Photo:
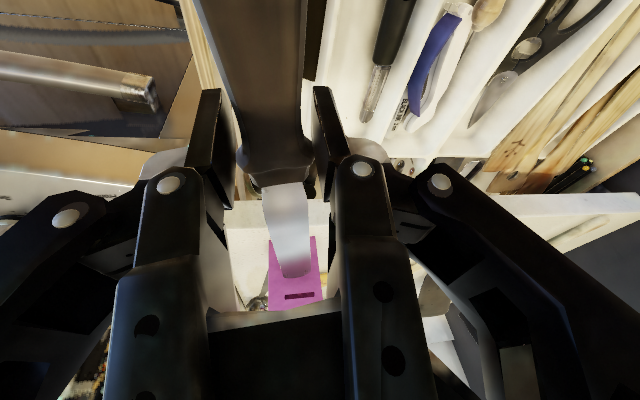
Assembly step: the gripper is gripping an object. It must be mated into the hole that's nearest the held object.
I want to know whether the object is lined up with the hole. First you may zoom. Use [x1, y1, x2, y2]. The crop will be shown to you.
[260, 220, 360, 320]
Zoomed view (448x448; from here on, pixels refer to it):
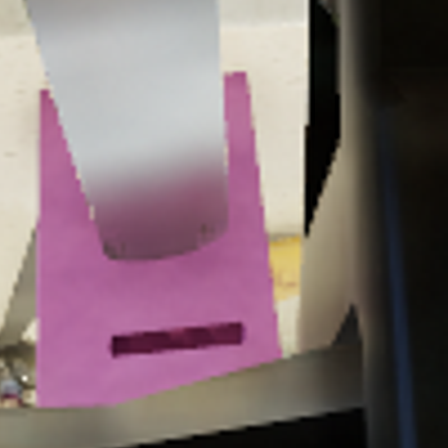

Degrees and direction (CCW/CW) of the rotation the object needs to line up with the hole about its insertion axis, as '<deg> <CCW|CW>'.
6 CW

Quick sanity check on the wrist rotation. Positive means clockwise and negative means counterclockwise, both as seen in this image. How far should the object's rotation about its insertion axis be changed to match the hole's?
6°

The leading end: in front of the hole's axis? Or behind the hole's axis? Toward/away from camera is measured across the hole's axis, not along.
behind

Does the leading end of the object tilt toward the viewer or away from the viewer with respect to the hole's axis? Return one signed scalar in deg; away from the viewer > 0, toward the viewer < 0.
0

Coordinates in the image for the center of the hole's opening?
(177, 339)

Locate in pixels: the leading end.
(168, 255)

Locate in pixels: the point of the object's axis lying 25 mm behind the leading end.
(162, 215)

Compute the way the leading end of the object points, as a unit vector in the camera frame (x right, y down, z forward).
[-0.03, 0.59, 0.81]

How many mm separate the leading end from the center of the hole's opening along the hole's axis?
Can't tell exactly when looking along the axis: roughly 12 to 40 mm. A side view would settle it.

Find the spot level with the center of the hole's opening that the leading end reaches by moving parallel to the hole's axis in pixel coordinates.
(170, 283)

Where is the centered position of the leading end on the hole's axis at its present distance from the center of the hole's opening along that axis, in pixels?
(176, 314)

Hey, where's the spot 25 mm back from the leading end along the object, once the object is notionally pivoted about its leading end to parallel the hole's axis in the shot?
(165, 215)
